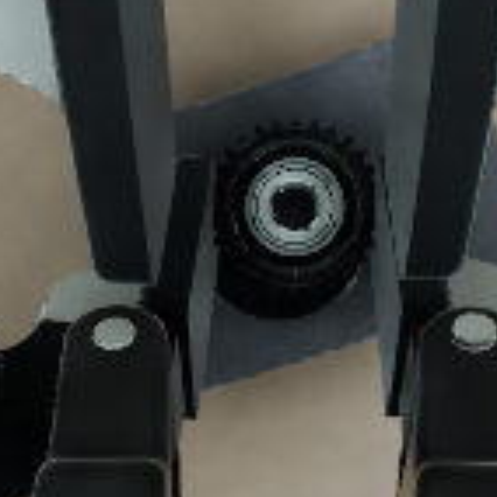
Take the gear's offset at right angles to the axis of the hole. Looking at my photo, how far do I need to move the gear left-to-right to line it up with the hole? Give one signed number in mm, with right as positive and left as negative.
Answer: -2.6 mm
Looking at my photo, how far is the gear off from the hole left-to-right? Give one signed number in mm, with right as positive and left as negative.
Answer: +2.6 mm
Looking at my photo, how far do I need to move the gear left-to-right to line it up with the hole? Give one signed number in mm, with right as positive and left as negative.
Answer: -2.6 mm
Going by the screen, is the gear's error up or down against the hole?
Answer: The error is up on the screen.
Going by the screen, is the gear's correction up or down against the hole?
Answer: The correction is down on the screen.
